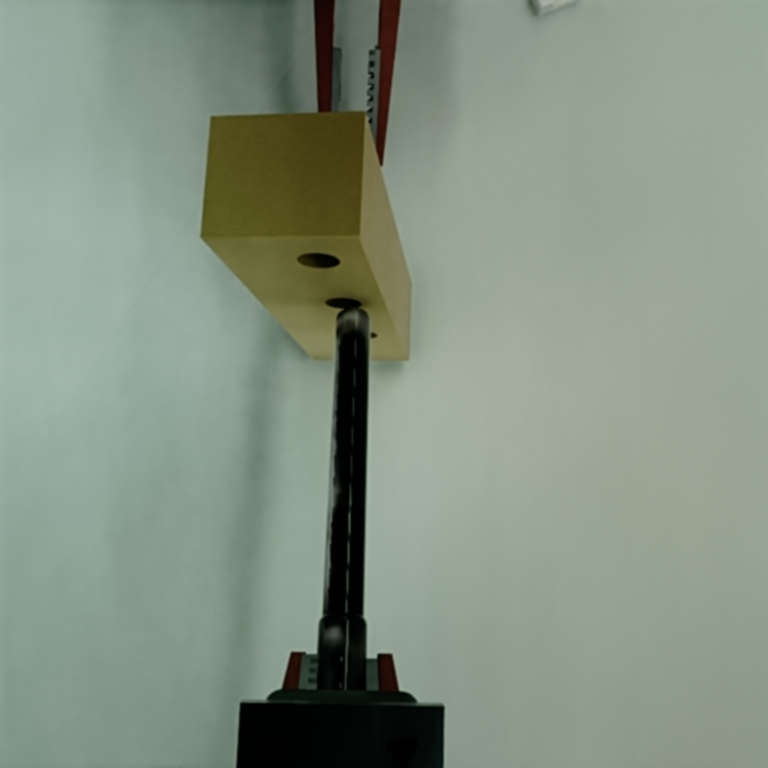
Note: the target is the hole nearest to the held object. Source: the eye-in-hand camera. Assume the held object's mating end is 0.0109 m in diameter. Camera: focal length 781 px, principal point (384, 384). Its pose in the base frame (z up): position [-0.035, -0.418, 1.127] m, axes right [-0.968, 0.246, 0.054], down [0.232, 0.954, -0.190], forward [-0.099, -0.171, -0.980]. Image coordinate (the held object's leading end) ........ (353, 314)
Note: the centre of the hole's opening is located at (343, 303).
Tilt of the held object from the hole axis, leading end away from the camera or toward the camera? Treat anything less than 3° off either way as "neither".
Away
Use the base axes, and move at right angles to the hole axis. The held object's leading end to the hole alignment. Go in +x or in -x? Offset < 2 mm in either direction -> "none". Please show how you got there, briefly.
Move right ≈ -3.5 mm, along [-0.96, 0.28, 0.00]
Move away from the camera ≈ 0.4 mm, along [0.00, 0.00, -1.00]
x: -3.5 × -0.96 + 0.4 × 0.0 = 3.4 mm
Final answer: +x
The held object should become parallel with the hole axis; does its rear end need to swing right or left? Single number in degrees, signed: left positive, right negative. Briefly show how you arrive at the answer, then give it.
Leading end at (353, 314)
50 mm back along its center line: (348, 457)
If it were straight, that would be at (346, 471)
The difference has a component of 1.0 px right
At about 3.36 px/mm, that's 1.0 / 3.36 = 0.3 mm
Its rear end leans asin(0.3 / 50) = 0° that way
Final answer: 0
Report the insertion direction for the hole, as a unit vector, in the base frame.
[-0.28, -0.96, 0.00]
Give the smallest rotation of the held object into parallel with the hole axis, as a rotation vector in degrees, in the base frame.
[-18, 5, 0]
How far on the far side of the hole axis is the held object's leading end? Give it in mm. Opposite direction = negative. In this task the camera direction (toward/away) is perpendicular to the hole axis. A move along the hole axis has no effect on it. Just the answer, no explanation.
-0.4
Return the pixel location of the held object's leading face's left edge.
(336, 314)
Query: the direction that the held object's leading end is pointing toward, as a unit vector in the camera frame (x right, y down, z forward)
[0.01, -0.86, 0.50]
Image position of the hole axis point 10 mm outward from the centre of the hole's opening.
(341, 333)
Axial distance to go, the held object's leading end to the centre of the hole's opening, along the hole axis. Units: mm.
3.7 mm
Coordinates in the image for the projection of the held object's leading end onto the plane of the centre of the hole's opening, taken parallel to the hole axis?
(354, 303)
